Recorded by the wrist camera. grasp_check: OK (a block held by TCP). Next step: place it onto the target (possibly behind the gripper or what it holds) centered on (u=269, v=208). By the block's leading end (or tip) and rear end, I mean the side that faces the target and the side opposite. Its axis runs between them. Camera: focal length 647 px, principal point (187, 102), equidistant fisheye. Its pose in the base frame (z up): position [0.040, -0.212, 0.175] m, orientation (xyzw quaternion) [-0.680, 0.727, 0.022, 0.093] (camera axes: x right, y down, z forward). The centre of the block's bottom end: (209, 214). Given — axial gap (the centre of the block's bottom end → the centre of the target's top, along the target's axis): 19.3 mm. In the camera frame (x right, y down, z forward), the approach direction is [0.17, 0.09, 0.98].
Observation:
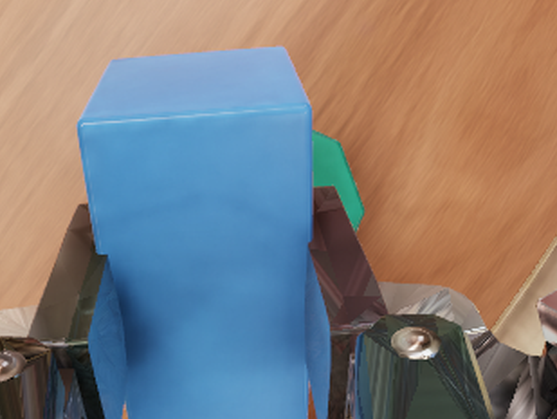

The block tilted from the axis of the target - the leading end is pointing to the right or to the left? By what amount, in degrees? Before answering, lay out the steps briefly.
Leading end at (209, 214)
20 mm back along its center line: (210, 276)
If it were straight, that would be at (191, 224)
The difference has a component of 16.6 px to the right
At about 6.64 px/mm, that's 16.6 / 6.64 = 2.5 mm
Its rear end leans asin(2.5 / 20) = 7° that way, so its leading end points to the left
Answer: 7° left

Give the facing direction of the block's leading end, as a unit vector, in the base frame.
[0.42, 0.10, -0.90]

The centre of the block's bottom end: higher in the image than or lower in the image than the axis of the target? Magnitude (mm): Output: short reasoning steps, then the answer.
Leading end at (209, 214), target at (269, 208)
Gap along the axis ≈ 19.3 mm
Pushed straight on, it lands at (221, 206)
Its miss has a component of 1.3 px toward the top of the picture
Scale that way ≈ 4.82 px/mm
Offset = 1.3 / 4.82 = 0.3 mm
Answer: 0.3 mm higher

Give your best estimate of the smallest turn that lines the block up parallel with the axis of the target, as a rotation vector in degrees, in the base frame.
[-6, 25, 0]

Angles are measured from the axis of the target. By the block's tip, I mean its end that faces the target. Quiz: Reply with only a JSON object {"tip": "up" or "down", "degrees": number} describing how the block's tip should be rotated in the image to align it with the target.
{"tip": "down", "degrees": 24}

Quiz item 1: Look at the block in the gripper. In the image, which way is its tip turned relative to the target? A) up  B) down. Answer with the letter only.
A

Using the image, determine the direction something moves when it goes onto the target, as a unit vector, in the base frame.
[0.00, 0.00, -1.00]
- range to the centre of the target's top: 13.4 cm
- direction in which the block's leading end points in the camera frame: [0.03, -0.32, 0.95]
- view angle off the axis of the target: 5°
